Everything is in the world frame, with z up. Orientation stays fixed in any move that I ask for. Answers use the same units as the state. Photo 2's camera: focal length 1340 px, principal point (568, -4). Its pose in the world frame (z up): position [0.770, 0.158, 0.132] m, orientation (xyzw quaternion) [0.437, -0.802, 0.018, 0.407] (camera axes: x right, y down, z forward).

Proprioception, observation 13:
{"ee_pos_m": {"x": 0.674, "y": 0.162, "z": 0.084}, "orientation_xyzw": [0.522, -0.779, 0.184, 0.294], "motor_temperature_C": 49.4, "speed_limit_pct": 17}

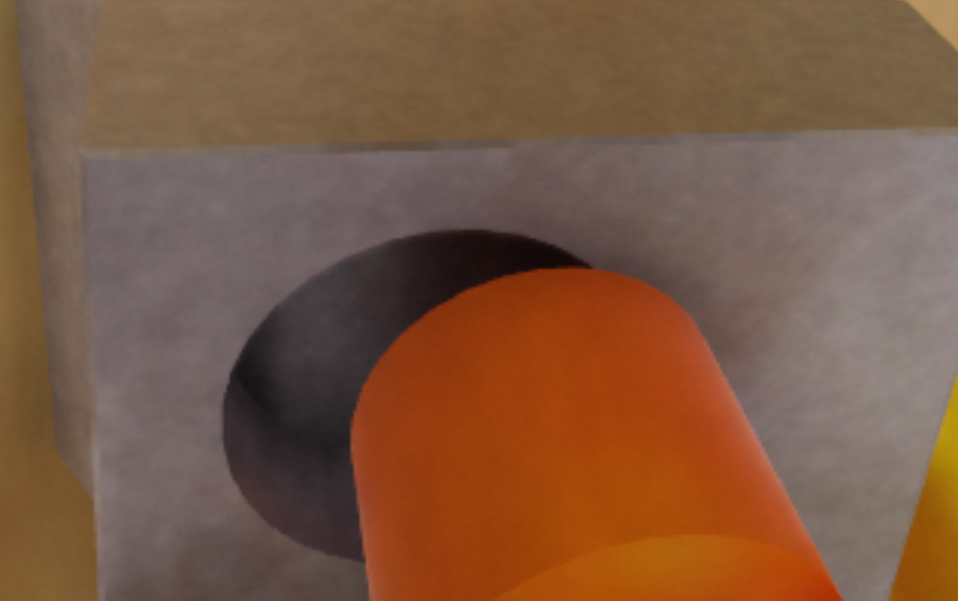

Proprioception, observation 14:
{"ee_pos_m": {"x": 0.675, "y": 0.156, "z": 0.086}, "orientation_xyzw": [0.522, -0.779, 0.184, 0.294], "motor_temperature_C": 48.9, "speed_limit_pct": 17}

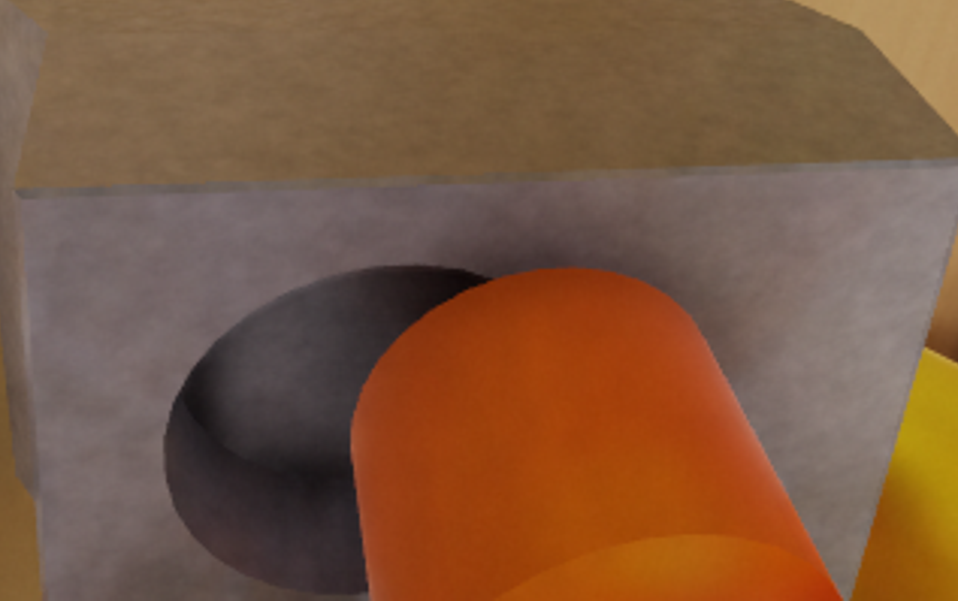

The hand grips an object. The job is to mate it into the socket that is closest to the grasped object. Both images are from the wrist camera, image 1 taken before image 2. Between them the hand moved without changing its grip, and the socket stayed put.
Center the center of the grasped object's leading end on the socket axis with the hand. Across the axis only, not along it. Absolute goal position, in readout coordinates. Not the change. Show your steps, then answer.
Now at {"x": 0.675, "y": 0.156, "z": 0.086}
Move by {"x": 0.005, "y": 0.011, "z": -0.007}
x: 0.675 + 0.005 = 0.680
y: 0.156 + 0.011 = 0.167
z: 0.086 - 0.007 = 0.079
Answer: {"x": 0.680, "y": 0.167, "z": 0.079}

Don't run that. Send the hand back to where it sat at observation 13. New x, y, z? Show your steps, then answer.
Now at {"x": 0.675, "y": 0.156, "z": 0.086}
Move by {"x": -0.001, "y": 0.006, "z": -0.002}
x: 0.675 - 0.001 = 0.674
y: 0.156 + 0.006 = 0.162
z: 0.086 - 0.002 = 0.084
Answer: {"x": 0.674, "y": 0.162, "z": 0.084}

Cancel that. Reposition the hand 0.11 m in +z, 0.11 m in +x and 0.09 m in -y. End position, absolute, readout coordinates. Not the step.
{"x": 0.785, "y": 0.066, "z": 0.196}
